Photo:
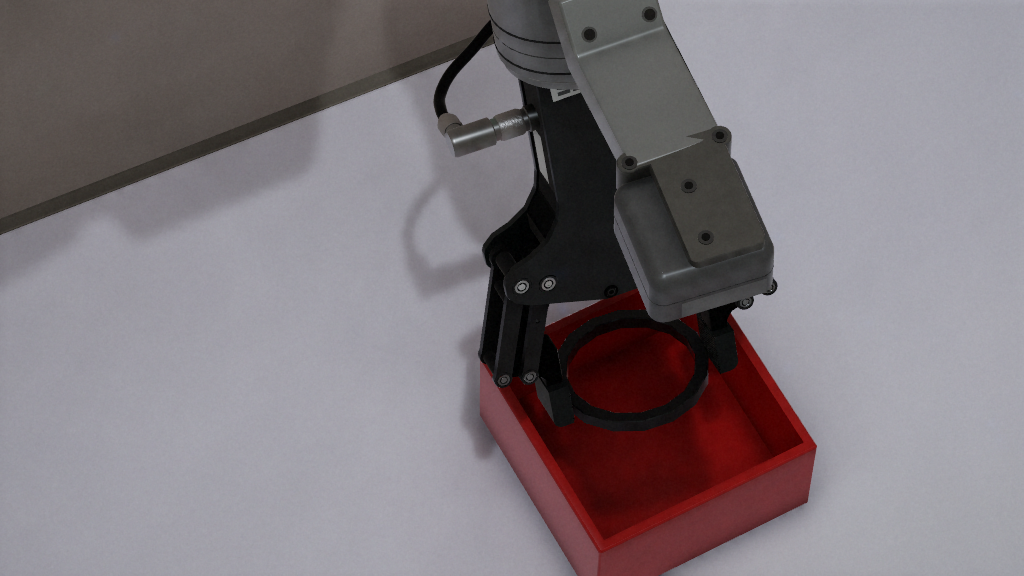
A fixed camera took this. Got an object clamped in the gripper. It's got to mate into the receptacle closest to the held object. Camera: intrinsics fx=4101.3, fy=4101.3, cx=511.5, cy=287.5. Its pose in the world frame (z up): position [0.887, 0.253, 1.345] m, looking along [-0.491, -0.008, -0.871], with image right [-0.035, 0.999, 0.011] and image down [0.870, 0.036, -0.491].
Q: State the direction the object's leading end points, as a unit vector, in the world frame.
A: [0.25, 0.11, -0.96]
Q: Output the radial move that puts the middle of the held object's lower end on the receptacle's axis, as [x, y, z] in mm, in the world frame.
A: [0.2, 6.7, 0.0]
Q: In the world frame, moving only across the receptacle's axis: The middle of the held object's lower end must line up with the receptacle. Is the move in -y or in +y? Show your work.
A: Move right ≈ 6.7 mm, along [0.05, 1.00, 0.00]
Move away from the camera ≈ 0.2 mm, along [-1.00, 0.05, 0.00]
y: 6.7 × 1.0 + 0.2 × 0.05 = 6.7 mm
=> +y
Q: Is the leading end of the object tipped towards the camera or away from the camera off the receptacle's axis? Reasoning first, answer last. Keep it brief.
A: Leading end at [631, 374]
10 mm back along its center line: [629, 356]
If it were straight, that would be at [632, 361]
The difference has a component of 5.9 px away from the camera
At about 2.42 px/mm, that's 5.9 / 2.42 = 2.4 mm
Its tail end leans asin(2.4 / 10) = 14° that way, so its leading end points towards the camera
=> towards
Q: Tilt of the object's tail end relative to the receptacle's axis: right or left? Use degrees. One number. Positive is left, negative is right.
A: 7
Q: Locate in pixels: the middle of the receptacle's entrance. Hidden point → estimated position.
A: [647, 401]
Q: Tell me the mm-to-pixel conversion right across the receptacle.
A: 2.7
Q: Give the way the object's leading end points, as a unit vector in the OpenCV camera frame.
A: [0.09, 0.70, 0.71]
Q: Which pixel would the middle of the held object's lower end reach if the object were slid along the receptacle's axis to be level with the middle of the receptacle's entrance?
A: [629, 400]
